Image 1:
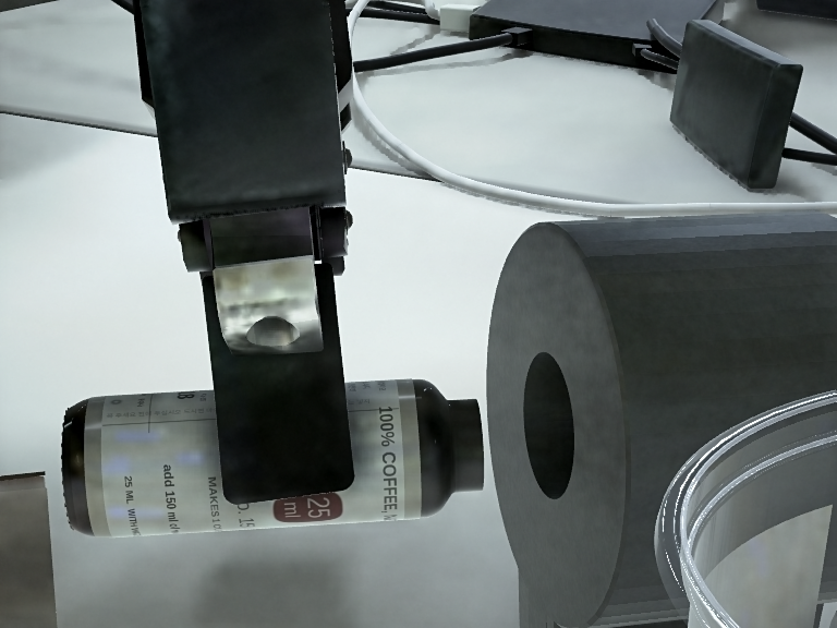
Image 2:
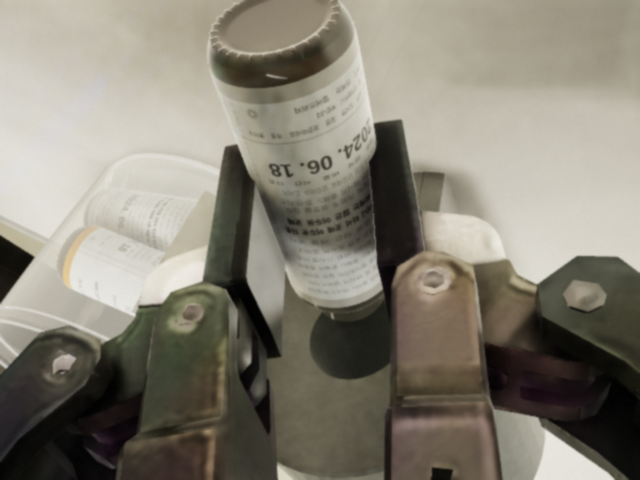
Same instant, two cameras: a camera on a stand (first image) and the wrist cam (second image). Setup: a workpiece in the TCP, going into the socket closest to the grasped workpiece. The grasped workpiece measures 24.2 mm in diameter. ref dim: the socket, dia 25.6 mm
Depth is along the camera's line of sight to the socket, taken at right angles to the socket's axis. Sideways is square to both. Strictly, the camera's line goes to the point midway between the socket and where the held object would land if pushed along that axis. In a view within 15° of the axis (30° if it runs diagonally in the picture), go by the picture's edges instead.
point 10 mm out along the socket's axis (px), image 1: (493, 429)
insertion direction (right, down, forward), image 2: [0.39, 0.63, 0.67]
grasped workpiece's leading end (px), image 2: (350, 292)
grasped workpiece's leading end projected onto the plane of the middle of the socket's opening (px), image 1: (543, 439)
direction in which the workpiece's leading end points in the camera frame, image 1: [1.00, -0.05, 0.06]
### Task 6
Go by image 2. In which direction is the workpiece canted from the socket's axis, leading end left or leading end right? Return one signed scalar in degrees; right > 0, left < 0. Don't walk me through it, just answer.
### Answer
-10.1
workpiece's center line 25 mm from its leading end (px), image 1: (334, 453)
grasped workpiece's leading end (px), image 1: (478, 444)
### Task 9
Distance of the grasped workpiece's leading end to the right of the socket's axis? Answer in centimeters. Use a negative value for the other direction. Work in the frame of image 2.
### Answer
0.35
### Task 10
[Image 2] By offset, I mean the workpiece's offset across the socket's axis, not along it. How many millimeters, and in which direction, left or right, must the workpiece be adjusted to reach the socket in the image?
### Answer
3.5 mm, left
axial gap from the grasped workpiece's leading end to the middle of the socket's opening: 1.19 cm
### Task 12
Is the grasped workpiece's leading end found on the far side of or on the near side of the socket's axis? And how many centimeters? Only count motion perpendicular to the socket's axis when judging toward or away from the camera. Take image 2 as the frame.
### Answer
0.11 cm to the far side
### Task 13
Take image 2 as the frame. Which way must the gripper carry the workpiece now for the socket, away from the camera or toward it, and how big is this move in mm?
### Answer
Toward the camera, 1.1 mm.
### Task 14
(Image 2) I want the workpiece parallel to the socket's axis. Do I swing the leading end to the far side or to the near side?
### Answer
near side
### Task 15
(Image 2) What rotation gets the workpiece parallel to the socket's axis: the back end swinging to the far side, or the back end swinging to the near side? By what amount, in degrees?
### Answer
5.5° to the far side
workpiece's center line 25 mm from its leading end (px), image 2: (329, 219)
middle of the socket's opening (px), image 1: (547, 425)
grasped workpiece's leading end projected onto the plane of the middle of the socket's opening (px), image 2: (368, 321)
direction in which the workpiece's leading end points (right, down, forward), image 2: [0.20, 0.66, 0.72]
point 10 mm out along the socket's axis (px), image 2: (342, 308)
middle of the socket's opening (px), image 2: (358, 331)
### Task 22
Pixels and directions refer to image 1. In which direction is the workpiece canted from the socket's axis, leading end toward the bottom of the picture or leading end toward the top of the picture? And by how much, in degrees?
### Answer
1.1° down
